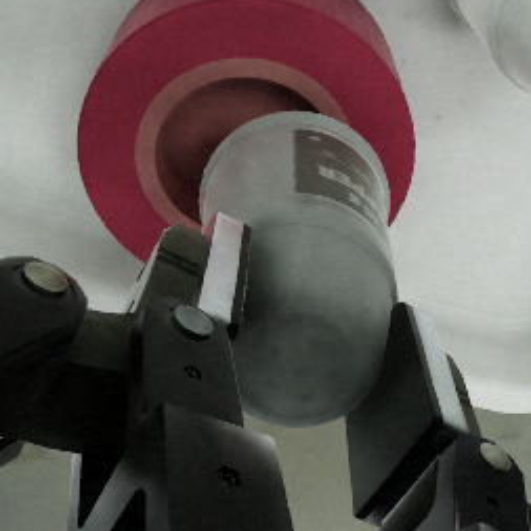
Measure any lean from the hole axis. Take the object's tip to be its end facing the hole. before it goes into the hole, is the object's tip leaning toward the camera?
no
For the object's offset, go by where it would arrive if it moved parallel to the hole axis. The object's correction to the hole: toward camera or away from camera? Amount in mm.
Toward camera, 1 mm.
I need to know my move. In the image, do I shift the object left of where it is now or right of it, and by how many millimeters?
Left of it, 12 mm
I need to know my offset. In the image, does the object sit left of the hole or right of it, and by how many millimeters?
Right of it, 12 mm
